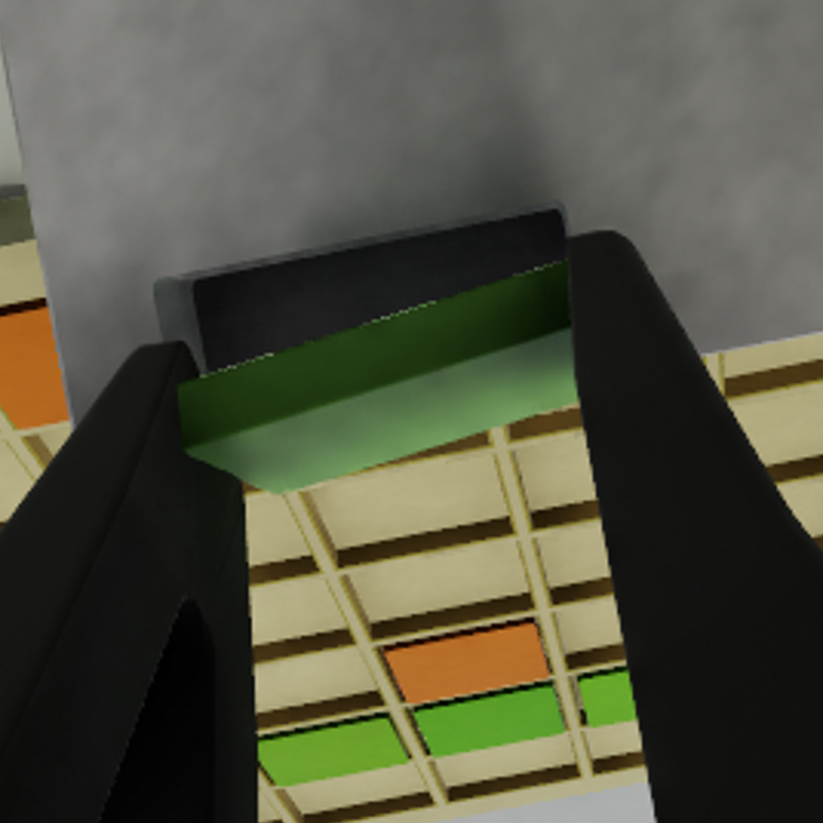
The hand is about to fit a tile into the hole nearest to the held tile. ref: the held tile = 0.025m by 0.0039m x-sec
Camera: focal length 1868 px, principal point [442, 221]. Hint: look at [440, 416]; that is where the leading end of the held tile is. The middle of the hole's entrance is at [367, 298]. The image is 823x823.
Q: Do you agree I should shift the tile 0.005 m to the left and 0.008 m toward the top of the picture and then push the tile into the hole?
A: No. Tilt the tile's rear end 5.4° to the right and 11.9° toward the bottom of the picture, pivoting on its leading end. Twist it 6.5° clockwise, as seen from its rear end. Then make that move, and guide it straight in.
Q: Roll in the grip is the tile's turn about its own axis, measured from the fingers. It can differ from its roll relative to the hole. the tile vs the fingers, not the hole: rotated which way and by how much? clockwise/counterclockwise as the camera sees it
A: counterclockwise, 9.3°
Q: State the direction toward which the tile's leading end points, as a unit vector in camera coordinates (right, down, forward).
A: [0.14, 0.24, 0.96]
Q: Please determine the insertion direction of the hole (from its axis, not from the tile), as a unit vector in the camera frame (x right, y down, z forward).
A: [0.05, 0.03, 1.00]
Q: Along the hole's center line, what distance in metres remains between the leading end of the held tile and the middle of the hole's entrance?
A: Can't tell exactly from nearly end-on: about 0.000 to 0.005 m. A side view would settle it.
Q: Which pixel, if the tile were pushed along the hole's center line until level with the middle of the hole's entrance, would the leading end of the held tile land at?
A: [441, 414]
